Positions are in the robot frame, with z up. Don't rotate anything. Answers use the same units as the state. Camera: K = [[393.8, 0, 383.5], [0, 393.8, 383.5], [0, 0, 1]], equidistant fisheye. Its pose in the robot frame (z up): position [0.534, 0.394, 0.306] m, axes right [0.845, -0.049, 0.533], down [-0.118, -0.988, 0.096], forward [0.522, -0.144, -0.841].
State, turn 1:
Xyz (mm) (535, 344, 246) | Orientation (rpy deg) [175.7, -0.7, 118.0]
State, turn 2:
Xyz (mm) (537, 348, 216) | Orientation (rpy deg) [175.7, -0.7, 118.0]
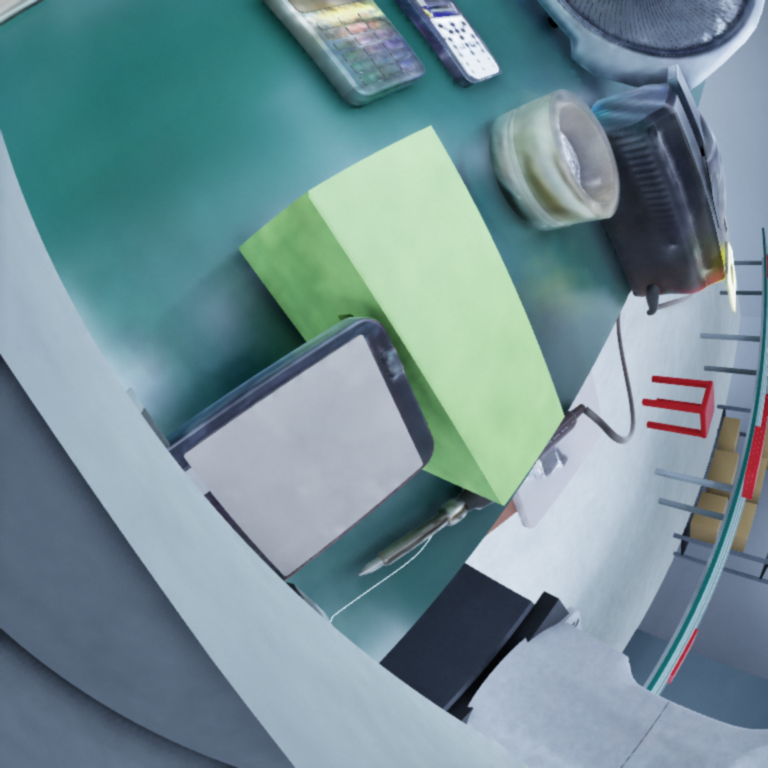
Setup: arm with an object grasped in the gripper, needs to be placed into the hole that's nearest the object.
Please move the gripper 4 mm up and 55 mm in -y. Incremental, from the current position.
(0, -55, 4)

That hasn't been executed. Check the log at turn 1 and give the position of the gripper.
(535, 344, 246)

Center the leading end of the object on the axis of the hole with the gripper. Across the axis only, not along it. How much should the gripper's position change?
(2, -2, -16)
